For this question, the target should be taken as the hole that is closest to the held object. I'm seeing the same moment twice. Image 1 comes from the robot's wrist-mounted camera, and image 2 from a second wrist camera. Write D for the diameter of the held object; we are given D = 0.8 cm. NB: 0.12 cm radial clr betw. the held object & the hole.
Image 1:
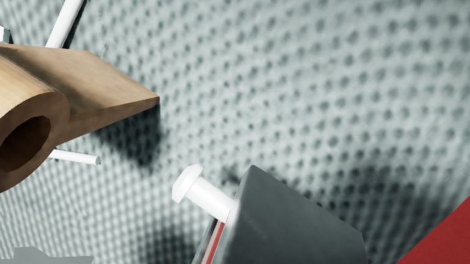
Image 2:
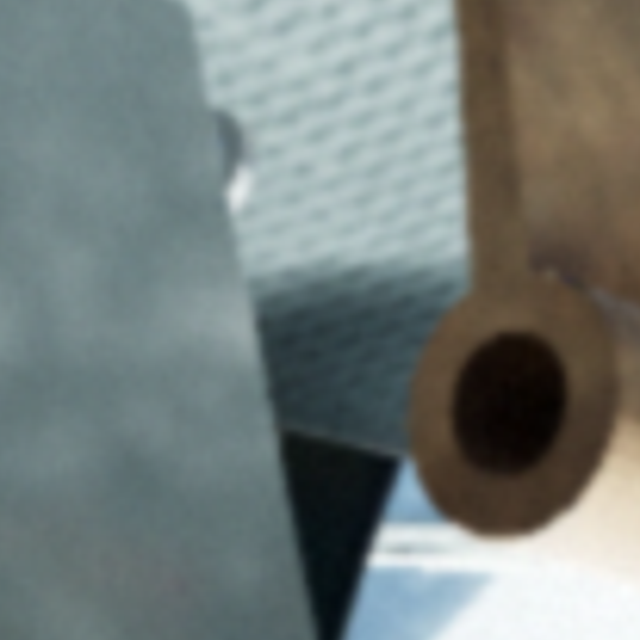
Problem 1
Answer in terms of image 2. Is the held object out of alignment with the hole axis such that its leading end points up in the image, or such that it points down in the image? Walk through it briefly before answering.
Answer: Leading end at [228, 175]
10 mm back along its center line: [120, 126]
If it were straight, that would be at [115, 129]
The difference has a component of 4.6 px up in the image
At about 14.91 px/mm, that's 4.6 / 14.91 = 0.3 mm
Its tail end leans asin(0.3 / 10) = 2° that way, so its leading end points down in the image
Answer: Down
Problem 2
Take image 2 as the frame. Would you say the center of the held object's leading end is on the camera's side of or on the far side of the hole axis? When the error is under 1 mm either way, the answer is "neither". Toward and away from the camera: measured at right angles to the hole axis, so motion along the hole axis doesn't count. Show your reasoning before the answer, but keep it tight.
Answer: Image 2: leading end at [228, 175], hole at [507, 402]
Image 1: leading end at [180, 176], hole at [24, 144]
Let g be the gap along the axis, d the offset away from image 2's camera, and s the offset downward in image 2
s ≈ -7.7 mm
In image 2 it looks 21.6 mm out along the axis: 0.7 g + 0.72 d + 0.03 s = 21.6
In image 1 it looks -9.8 mm across the axis (down is positive): -1.0 d + 0.07 s = -9.8
Solving: g = 21.7 mm, d = 9.3 mm
Answer: Far side
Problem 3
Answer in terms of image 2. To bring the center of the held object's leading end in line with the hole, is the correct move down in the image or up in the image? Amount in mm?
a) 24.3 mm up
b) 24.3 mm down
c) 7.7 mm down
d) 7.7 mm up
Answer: c
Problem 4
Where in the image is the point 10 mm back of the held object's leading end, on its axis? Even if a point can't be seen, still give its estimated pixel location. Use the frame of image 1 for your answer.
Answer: [225, 209]
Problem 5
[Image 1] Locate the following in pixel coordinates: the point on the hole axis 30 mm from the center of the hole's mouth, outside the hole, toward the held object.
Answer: [189, 251]
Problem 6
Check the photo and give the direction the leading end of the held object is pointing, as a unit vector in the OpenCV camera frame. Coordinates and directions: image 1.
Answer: [-0.82, -0.58, 0.02]
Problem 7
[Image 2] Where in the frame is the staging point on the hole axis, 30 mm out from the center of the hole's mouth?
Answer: [173, 279]
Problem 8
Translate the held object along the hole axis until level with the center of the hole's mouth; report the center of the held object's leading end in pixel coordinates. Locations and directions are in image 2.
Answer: [453, 265]
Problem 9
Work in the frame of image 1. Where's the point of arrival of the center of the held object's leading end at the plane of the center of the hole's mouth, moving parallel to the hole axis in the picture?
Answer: [79, 112]
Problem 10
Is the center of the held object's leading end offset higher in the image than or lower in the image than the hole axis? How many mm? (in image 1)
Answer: Higher, 9.1 mm
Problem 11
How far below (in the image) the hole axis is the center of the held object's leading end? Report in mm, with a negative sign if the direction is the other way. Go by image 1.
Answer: -9.1
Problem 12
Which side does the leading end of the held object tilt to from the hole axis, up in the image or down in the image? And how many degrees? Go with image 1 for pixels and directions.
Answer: Up, 2°
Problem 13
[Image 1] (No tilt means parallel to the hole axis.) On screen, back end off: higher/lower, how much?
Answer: Lower, 2°
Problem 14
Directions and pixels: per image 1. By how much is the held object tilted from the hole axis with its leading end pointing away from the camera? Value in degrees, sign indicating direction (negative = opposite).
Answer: -2
